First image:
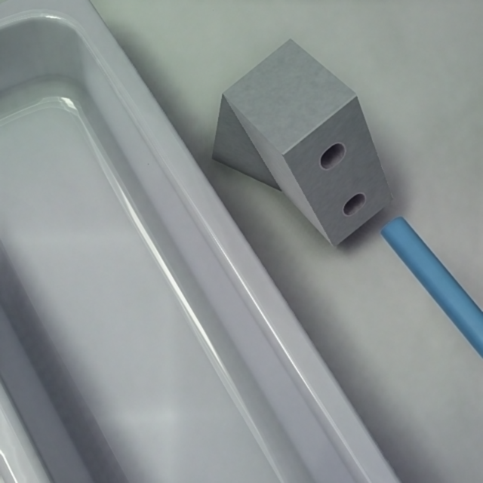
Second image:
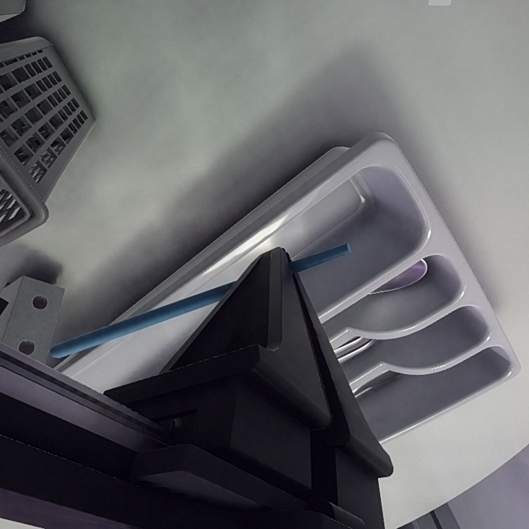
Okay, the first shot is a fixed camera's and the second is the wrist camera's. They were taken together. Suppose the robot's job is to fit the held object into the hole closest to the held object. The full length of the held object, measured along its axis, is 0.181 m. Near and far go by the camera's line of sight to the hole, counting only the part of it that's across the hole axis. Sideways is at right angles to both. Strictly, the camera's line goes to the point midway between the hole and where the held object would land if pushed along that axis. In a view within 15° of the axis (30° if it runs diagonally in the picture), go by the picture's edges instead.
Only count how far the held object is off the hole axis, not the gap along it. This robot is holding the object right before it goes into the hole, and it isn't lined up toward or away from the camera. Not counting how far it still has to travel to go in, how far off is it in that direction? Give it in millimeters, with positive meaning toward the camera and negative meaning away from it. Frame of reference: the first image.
+8.1 mm
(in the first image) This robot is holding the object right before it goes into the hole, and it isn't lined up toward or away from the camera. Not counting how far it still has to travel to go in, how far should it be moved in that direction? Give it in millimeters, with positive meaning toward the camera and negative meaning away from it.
-8.1 mm
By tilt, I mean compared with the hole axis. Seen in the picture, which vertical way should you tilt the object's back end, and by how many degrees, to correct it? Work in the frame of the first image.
Up, 6°
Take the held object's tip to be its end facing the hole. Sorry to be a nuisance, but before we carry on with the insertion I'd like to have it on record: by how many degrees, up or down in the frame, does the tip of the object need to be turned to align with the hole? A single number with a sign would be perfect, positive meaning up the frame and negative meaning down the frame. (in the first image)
-6°
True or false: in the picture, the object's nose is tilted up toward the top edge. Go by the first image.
True
